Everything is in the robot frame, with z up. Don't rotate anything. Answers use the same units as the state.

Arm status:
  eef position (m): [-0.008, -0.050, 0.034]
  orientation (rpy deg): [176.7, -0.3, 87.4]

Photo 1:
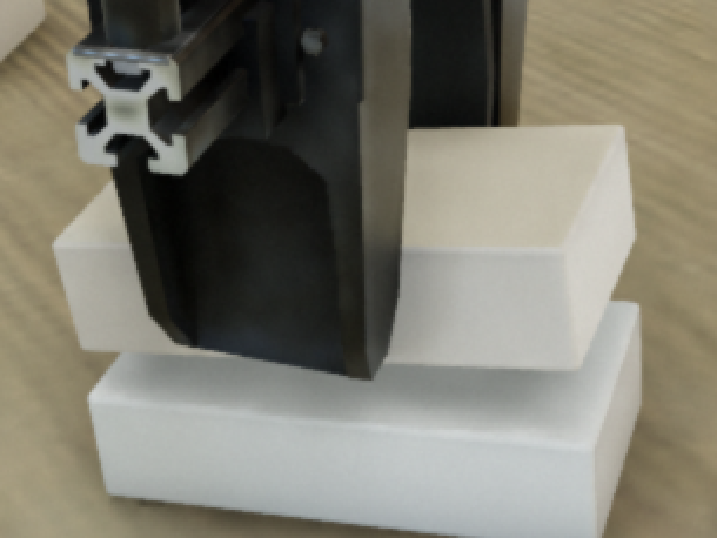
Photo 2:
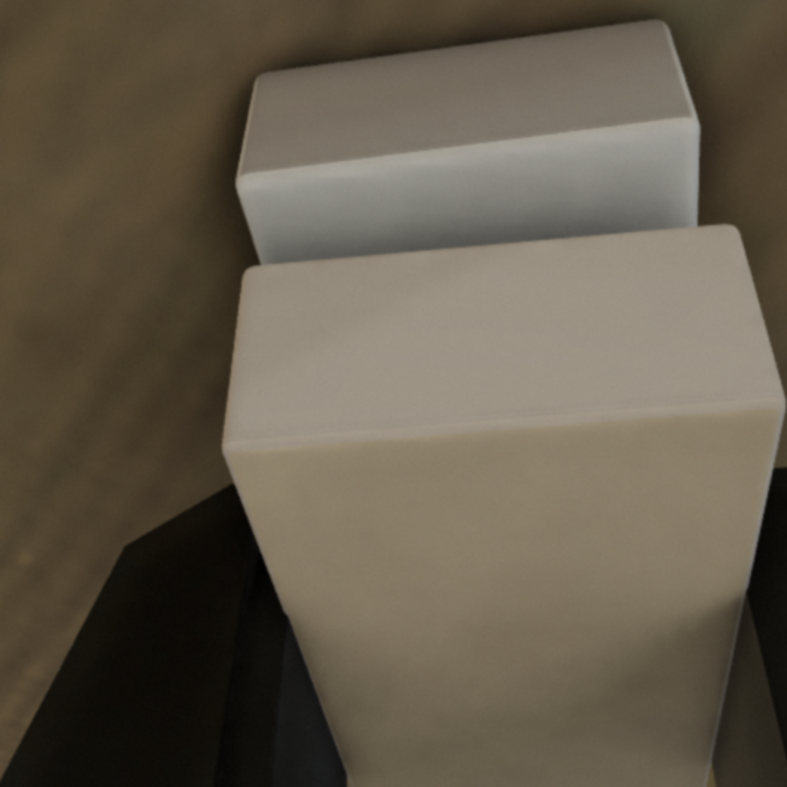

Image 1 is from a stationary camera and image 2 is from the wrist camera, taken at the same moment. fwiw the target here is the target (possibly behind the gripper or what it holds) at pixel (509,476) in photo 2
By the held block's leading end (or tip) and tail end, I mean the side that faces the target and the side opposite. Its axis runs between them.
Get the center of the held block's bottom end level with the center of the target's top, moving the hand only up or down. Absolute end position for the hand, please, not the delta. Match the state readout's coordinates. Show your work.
Now at [-0.008, -0.050, 0.034]
Move by [0.000, 0.000, -0.007]
x: -0.008 + 0.000 = -0.008
y: -0.050 + 0.000 = -0.050
z: 0.034 - 0.007 = 0.027
Final answer: [-0.008, -0.050, 0.027]

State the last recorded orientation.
[176.7, -0.3, 87.4]

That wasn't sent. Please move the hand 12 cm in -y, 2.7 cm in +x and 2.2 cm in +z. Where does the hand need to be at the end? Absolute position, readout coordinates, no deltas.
[0.019, -0.170, 0.056]
